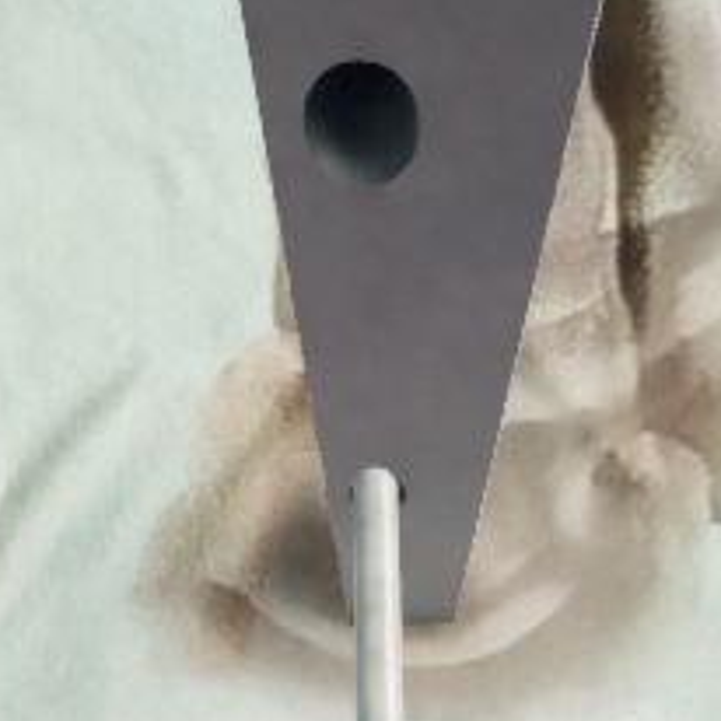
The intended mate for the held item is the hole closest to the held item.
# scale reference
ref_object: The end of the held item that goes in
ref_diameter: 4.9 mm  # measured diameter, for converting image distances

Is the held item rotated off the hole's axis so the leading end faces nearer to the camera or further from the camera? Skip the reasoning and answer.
Nearer
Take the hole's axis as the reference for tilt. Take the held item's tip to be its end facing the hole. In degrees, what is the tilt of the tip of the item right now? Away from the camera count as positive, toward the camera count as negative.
-5°
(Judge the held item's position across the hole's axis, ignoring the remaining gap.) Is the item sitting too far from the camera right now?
Yes
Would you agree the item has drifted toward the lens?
No
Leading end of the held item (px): (374, 476)
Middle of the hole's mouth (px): (361, 128)
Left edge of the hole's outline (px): (302, 128)
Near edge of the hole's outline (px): (359, 59)
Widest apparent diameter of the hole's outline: 127 px
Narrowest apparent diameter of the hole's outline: 116 px
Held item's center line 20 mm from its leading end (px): (378, 671)
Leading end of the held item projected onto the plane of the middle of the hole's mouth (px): (366, 224)
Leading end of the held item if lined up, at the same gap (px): (371, 417)
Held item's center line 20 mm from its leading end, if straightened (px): (380, 667)
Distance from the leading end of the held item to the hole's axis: 0.0092 m
